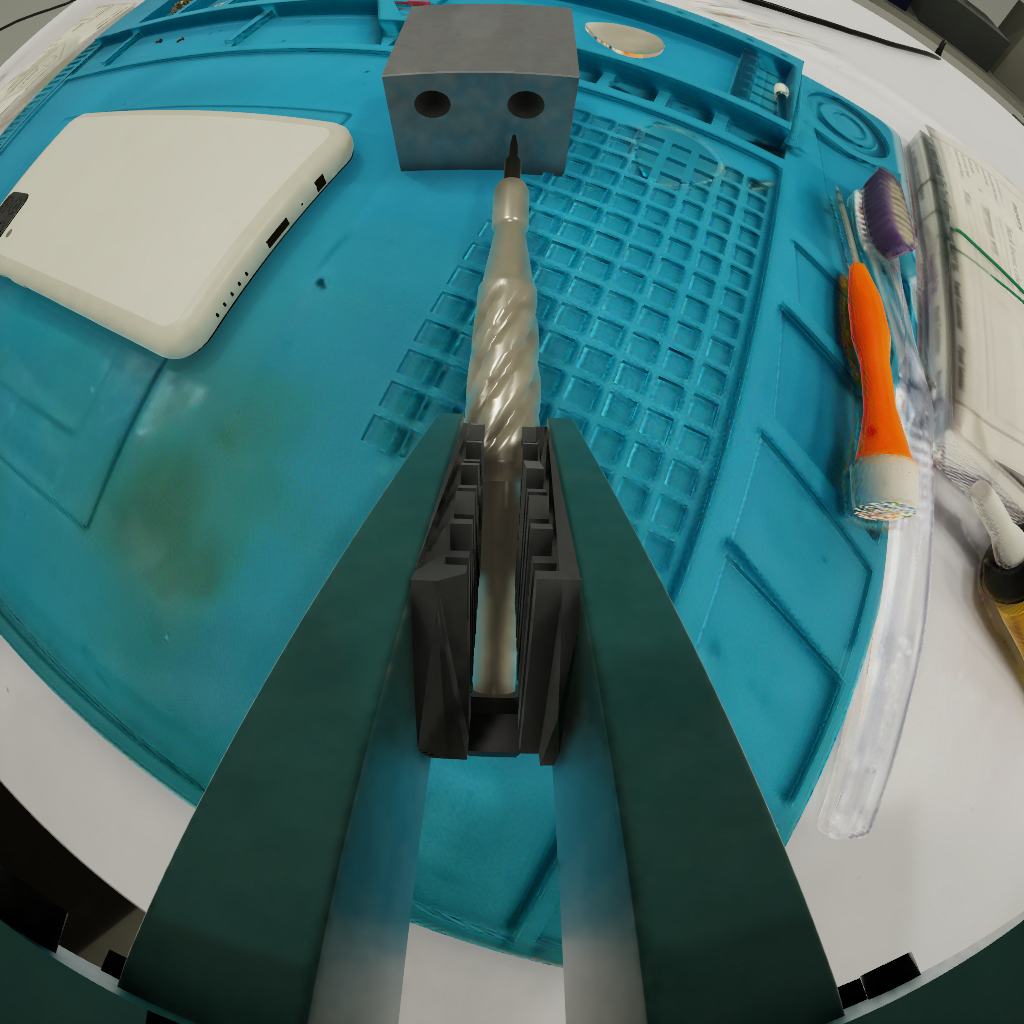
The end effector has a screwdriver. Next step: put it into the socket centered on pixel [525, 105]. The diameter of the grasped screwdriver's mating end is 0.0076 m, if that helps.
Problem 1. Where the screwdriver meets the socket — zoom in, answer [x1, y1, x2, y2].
[430, 60, 610, 240]
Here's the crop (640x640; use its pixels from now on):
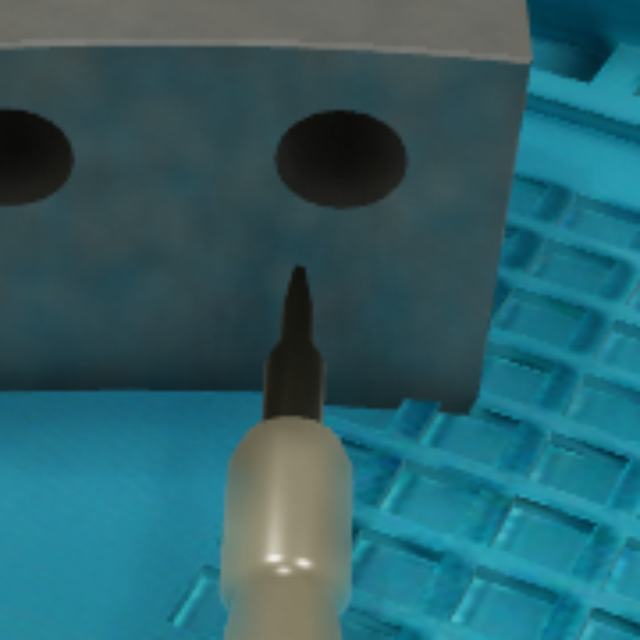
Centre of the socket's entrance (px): [341, 160]
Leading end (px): [299, 269]
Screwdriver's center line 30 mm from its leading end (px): [284, 593]
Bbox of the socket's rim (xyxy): [274, 110, 407, 208]
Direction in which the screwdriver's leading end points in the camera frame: [0.03, -0.99, 0.11]
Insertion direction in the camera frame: [0.03, -0.99, 0.17]
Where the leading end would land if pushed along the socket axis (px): [300, 244]
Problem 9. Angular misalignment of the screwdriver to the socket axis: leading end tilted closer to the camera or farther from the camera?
Closer
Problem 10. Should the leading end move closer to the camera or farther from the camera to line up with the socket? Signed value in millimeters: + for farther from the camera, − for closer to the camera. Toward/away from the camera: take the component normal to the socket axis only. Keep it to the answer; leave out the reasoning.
-7.6
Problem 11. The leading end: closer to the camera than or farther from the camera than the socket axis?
Farther
